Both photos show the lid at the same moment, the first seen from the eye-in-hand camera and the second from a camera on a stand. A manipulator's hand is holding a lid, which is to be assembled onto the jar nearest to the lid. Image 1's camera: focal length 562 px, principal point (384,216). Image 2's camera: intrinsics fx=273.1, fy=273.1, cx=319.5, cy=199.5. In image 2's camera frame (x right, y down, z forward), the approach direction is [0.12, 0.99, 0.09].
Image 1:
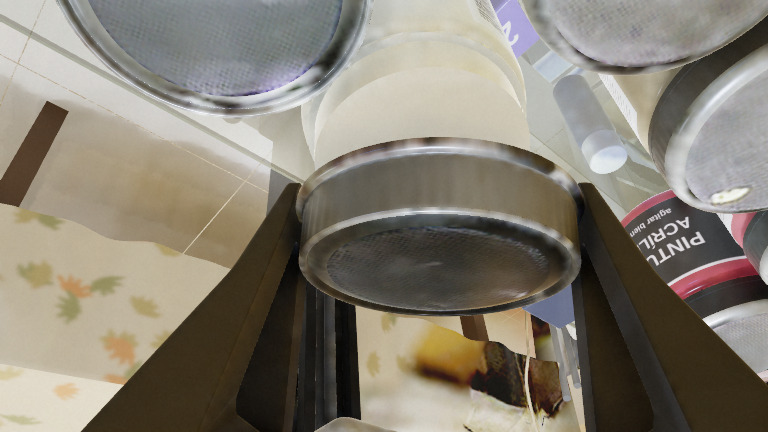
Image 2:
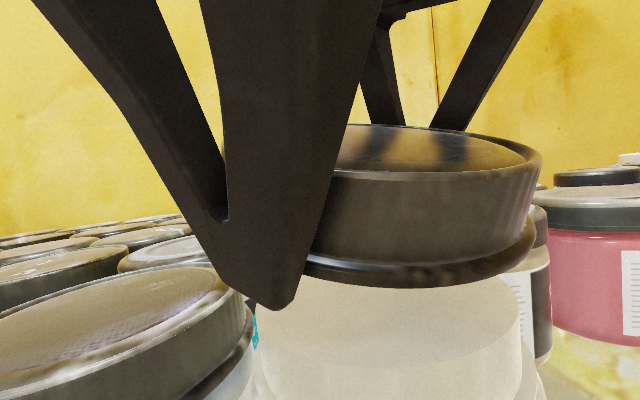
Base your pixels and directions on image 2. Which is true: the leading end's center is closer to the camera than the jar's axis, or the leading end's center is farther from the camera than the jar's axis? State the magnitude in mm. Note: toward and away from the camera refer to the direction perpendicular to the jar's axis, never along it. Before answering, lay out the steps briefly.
Image 2: leading end at (363,197), jar at (374,285)
Image 1: leading end at (436,218), jar at (422,162)
Let g be the gap along the axis, d the offset away from image 2's camera, and s the offset to the right in image 2
s ≈ -0.4 mm
In image 2 it looks 21.7 mm out along the axis: 0.92 g + 0.39 d = 21.7
In image 1 it looks 0.8 mm across the axis (right is positive): 0.92 d + 0.39 s = 0.8
Solving: g = 23.1 mm, d = 1.0 mm
Answer: 1.0 mm farther

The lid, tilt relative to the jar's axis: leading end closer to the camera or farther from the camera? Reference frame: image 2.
Farther

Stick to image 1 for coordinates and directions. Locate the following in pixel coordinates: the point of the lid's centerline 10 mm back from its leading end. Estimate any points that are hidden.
(436,254)

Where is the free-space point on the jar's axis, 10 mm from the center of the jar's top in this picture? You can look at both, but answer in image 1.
(427,186)

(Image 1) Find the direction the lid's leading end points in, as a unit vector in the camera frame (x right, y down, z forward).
[0.04, -0.89, 0.46]

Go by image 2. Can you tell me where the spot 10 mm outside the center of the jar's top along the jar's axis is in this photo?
(370,248)

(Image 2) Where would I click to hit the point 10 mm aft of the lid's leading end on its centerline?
(366,159)

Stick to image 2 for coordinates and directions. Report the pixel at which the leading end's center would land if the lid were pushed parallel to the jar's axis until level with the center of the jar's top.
(372,284)

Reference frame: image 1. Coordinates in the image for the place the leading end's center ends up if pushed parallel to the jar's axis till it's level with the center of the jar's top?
(424,159)

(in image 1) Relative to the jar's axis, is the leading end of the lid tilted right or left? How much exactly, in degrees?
10° right

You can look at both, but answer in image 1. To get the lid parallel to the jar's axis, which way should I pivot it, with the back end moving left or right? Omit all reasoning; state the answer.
Right
